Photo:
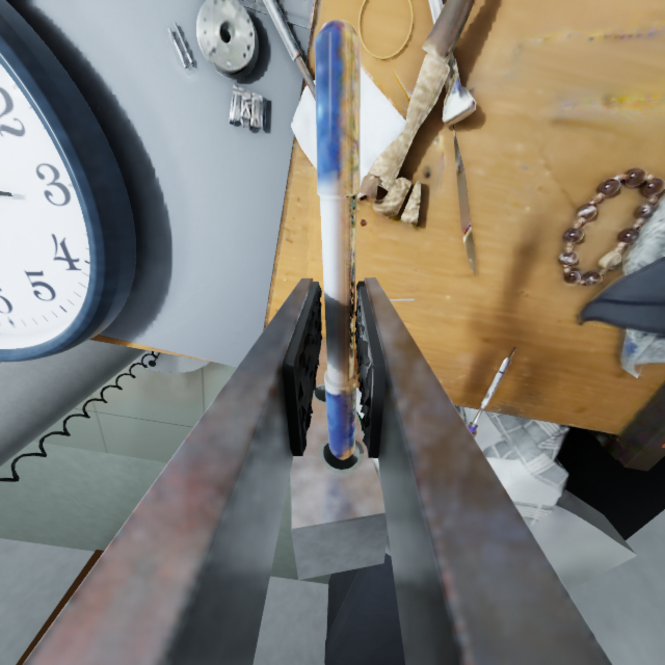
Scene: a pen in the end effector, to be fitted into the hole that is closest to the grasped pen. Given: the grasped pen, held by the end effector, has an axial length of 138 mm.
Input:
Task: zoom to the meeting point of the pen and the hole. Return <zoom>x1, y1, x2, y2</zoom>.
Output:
<zoom>290, 360, 440, 510</zoom>
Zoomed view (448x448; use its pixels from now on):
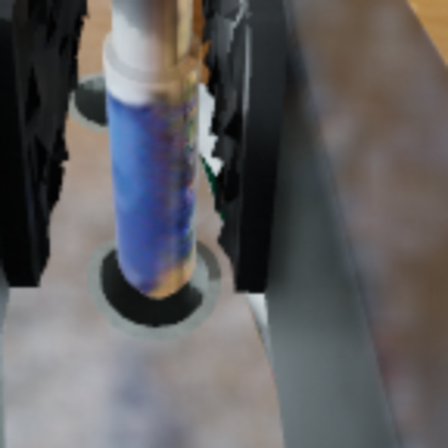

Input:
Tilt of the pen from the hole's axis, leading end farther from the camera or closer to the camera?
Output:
farther

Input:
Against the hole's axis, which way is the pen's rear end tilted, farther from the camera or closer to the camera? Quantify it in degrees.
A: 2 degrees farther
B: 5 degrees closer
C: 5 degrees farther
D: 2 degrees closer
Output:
B

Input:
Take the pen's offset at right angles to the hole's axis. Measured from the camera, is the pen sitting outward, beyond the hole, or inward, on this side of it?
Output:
Inward

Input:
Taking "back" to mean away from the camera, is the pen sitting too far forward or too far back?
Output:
too far forward

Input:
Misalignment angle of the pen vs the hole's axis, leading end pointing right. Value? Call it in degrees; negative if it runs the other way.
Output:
0

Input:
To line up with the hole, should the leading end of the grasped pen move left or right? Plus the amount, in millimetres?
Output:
left, 0.5 mm

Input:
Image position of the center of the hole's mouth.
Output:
(153, 277)

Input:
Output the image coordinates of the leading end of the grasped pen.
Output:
(156, 275)

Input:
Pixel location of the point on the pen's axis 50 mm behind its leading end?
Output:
(153, 25)

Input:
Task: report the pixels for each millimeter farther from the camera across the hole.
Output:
5.2

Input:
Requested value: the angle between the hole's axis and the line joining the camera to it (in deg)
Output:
40 degrees

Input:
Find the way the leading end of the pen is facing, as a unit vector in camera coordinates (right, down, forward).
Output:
[0.03, 0.85, 0.52]

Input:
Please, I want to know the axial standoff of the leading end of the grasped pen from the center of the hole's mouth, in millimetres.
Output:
4.6 mm

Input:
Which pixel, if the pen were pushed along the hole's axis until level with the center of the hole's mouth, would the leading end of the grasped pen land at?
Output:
(156, 295)
